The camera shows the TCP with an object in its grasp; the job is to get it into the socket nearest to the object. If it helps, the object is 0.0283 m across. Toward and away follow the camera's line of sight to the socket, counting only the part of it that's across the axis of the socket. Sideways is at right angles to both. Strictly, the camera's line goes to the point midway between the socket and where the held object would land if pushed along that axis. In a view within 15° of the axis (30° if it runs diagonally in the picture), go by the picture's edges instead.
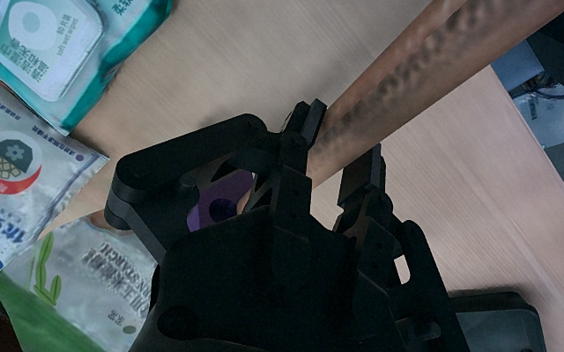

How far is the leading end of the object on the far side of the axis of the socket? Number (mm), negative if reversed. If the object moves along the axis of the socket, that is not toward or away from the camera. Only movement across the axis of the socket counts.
+12.7
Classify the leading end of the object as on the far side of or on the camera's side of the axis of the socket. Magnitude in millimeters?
far side, 12.7 mm
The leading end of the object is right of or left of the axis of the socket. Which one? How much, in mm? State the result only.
right, 15.3 mm
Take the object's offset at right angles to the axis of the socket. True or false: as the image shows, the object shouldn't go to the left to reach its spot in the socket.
False
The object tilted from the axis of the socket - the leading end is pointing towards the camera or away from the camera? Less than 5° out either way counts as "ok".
away
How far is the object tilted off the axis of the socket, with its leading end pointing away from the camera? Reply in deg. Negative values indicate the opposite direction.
+19.0
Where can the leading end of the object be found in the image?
x=252, y=211
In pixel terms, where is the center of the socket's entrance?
x=226, y=213
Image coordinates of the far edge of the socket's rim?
x=235, y=203
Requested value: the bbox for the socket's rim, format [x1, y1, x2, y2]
[208, 198, 243, 229]
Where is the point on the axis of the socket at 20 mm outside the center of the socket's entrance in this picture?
x=237, y=199
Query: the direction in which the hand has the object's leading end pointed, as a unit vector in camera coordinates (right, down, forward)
[-0.43, 0.39, 0.81]
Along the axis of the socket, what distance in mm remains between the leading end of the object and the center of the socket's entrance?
7.9 mm
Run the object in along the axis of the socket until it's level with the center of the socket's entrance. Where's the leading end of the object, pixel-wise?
x=248, y=216
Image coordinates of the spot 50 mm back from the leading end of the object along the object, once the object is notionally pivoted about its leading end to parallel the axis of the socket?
x=285, y=173
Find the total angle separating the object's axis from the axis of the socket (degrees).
19.3°
